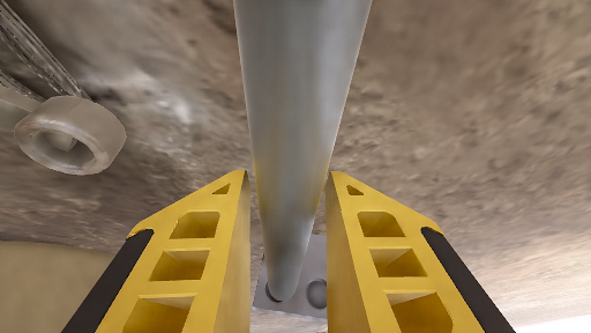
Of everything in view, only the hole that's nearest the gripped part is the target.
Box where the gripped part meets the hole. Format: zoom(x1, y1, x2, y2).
zoom(220, 203, 350, 333)
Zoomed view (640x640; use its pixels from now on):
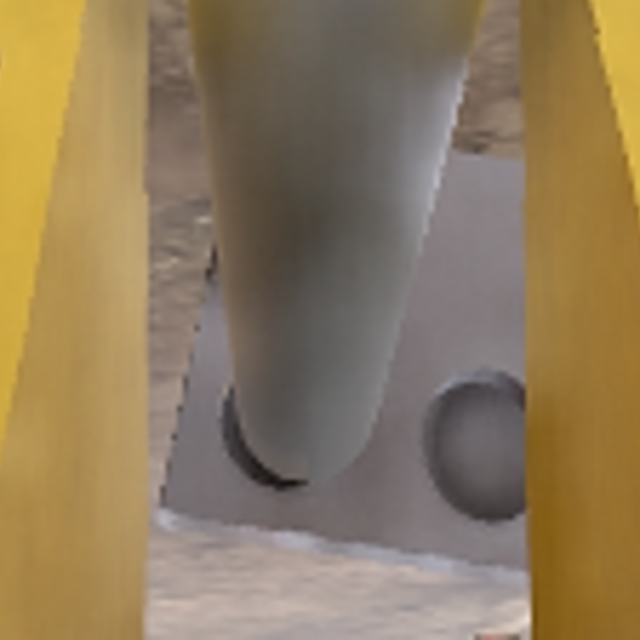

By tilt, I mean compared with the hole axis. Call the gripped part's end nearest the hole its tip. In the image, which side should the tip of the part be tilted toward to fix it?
Left

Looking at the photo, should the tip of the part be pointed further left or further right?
It should be pointed further left.

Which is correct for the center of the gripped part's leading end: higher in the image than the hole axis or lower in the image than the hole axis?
lower

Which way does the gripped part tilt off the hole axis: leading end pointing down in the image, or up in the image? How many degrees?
up, 2 deg

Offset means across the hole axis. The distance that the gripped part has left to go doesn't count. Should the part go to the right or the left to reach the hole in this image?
The left

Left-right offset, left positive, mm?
-3 mm

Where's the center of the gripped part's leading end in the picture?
(307, 396)

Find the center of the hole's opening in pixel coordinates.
(285, 409)

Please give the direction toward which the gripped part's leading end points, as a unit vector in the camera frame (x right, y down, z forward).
[-0.06, 0.62, 0.78]

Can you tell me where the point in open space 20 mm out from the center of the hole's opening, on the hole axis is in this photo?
(291, 381)

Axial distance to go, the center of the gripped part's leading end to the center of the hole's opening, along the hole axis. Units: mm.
Unclear when looking along the axis: probably 17 to 45 mm. A look from the side would settle it.

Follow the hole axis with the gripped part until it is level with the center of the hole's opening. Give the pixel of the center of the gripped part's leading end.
(297, 439)

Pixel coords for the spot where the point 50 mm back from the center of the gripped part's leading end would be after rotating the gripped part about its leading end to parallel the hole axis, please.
(330, 302)
